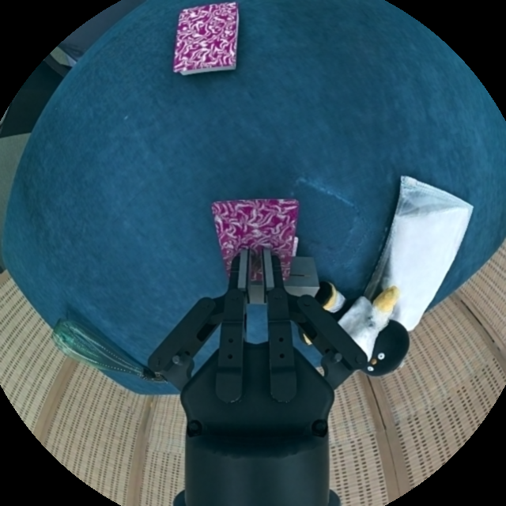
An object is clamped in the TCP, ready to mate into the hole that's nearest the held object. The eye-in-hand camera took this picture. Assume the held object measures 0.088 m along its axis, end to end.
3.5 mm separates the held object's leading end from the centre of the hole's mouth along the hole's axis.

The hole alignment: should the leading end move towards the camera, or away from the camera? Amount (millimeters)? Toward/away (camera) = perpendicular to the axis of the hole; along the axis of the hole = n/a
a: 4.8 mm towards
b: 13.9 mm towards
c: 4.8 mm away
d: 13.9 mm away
d
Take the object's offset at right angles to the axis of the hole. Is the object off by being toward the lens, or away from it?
Toward the lens, 13.9 mm.
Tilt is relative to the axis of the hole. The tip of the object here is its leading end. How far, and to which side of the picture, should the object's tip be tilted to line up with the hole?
5° to the left
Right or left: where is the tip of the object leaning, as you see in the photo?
right
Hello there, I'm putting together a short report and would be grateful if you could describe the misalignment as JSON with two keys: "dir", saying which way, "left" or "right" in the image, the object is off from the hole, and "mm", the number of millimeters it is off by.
{"dir": "left", "mm": 16.8}
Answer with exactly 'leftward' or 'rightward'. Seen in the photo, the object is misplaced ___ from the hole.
leftward
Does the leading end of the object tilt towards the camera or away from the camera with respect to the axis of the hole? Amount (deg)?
0°
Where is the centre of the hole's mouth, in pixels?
(276, 274)
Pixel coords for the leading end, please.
(258, 280)
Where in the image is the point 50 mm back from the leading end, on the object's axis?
(256, 242)
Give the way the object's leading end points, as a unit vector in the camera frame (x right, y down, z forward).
[0.04, 0.69, 0.73]
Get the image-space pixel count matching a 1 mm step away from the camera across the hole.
0.8
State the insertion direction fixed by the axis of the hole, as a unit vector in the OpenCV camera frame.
[-0.04, 0.67, 0.74]
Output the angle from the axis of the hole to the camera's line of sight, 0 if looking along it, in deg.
37°
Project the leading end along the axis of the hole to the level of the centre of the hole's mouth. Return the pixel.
(258, 282)
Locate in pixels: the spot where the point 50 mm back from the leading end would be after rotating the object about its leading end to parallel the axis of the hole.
(262, 243)
